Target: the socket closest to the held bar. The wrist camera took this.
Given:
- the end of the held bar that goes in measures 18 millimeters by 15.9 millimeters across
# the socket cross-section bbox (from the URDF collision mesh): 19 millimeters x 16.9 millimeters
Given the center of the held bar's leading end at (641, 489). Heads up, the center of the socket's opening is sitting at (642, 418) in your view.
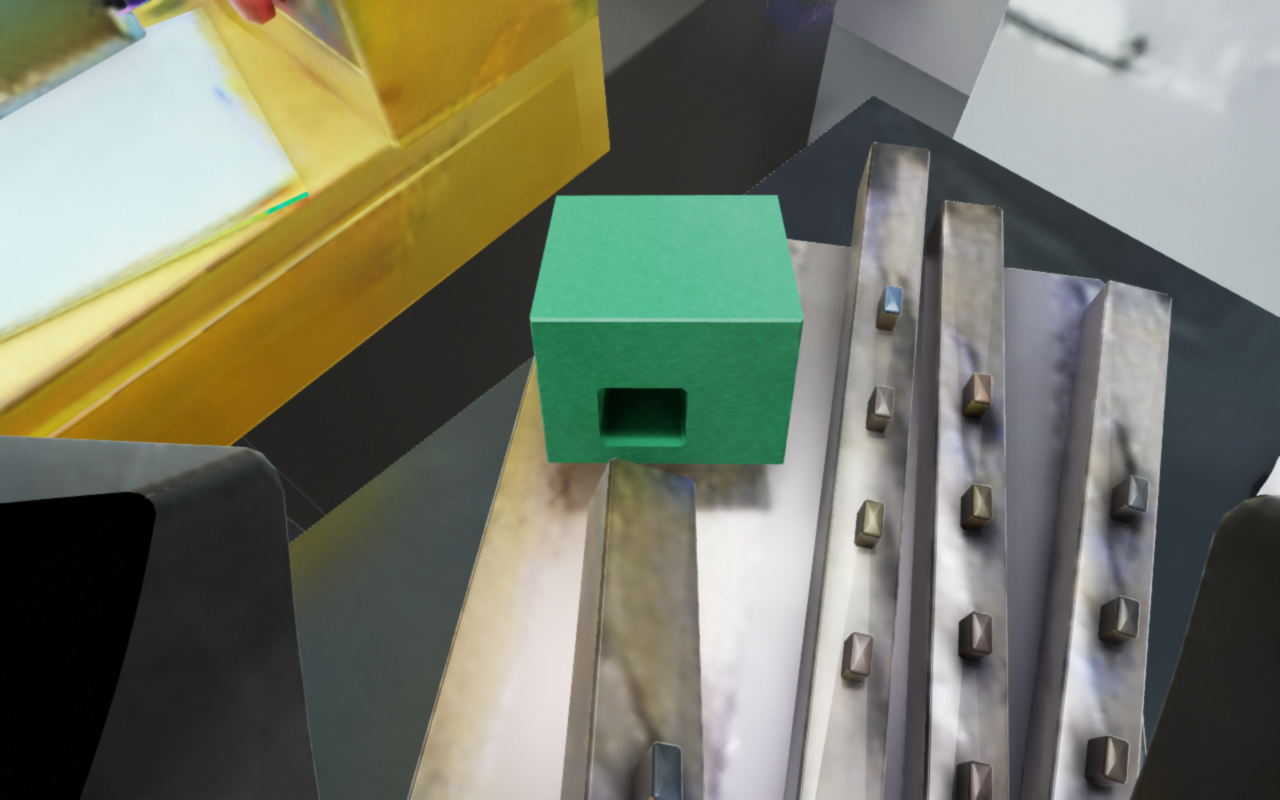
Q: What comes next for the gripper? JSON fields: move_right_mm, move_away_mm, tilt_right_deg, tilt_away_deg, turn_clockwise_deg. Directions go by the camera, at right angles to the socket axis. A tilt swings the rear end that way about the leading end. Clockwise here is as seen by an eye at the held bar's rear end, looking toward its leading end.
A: {"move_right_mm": -0.2, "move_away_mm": -4.4, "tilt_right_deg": 0, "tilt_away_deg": -1, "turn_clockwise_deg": -20}
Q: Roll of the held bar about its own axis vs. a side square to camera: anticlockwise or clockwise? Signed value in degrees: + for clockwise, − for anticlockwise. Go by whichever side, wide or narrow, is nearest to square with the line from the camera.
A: 18
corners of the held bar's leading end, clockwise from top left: (611, 453), (696, 475), (668, 523), (587, 503)
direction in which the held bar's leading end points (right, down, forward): [0.03, -0.67, 0.75]
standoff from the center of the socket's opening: 17.0 mm
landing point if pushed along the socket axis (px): (643, 432)
